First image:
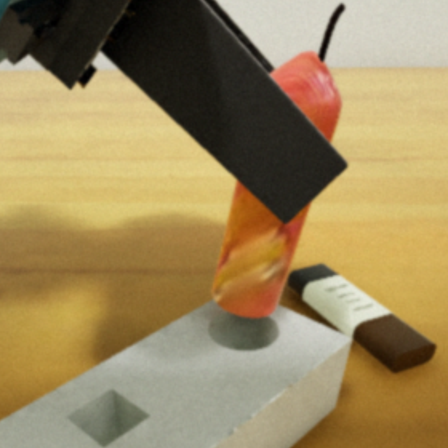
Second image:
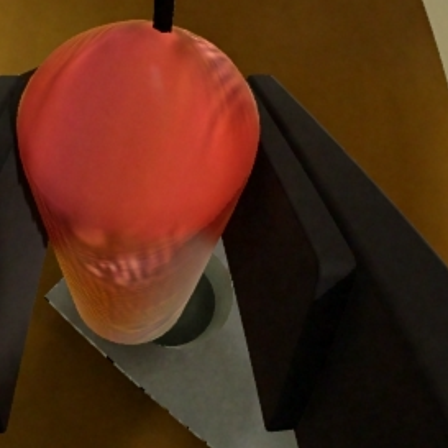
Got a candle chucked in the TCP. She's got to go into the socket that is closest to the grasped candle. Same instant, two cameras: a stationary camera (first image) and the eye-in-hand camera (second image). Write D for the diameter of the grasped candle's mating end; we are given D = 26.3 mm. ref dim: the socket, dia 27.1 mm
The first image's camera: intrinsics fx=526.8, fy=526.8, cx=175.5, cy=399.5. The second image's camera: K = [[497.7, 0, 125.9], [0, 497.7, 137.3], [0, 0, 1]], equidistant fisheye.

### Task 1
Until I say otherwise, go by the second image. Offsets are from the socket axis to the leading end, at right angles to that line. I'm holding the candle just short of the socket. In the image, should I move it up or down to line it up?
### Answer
down
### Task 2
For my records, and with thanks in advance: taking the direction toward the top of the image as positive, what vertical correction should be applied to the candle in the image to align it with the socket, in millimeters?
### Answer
-1 mm
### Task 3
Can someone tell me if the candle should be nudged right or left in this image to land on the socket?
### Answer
It should be nudged right.
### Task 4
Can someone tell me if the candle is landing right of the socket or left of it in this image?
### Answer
It's landing left of it.
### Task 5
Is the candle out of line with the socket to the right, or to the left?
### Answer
left
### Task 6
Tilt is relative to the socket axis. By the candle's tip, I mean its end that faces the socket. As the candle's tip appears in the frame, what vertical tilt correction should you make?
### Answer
Tip tilted up
